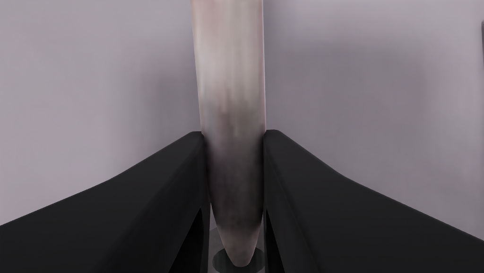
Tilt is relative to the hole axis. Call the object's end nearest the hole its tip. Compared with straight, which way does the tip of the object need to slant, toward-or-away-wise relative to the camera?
Toward the camera

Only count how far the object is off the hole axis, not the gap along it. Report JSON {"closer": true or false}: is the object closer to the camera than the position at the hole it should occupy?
{"closer": true}

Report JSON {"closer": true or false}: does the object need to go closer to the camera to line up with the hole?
{"closer": false}

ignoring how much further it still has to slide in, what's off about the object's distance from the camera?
it's too close
